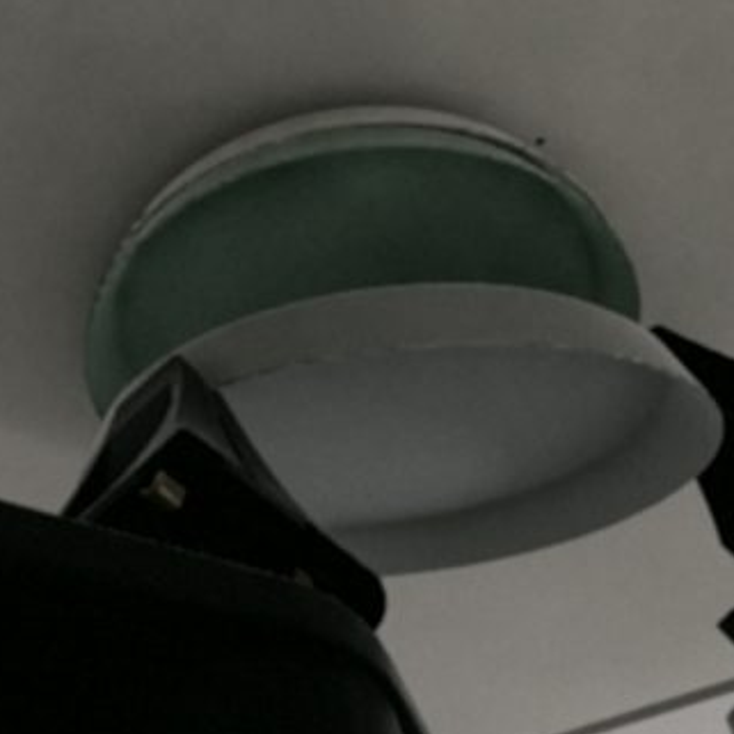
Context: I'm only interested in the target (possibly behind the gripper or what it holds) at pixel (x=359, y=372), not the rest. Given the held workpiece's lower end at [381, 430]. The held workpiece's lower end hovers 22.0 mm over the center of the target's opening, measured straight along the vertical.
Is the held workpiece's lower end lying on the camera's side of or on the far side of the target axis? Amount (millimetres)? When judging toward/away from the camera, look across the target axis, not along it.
3.1 mm to the far side
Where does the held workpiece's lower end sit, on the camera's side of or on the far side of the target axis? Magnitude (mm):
3.1 mm to the far side
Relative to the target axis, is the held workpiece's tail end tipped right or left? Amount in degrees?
3 degrees left
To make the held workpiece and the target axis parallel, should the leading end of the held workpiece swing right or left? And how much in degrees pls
3 degrees left
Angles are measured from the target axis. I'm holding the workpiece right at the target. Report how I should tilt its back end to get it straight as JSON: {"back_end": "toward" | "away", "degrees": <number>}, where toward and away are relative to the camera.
{"back_end": "toward", "degrees": 12}
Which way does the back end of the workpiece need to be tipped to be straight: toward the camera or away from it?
The back end needs to be tipped toward the camera.
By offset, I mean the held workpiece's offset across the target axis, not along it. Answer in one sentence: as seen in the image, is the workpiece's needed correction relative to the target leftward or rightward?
Its needed correction is leftward.
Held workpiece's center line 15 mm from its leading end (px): [388, 476]
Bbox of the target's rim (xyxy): [88, 146, 631, 514]
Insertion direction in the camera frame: [-0.06, -0.64, 0.77]
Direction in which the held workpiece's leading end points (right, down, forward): [-0.06, -0.78, 0.62]
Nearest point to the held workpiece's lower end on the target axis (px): [369, 426]
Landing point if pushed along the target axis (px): [370, 376]
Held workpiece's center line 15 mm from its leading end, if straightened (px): [389, 471]
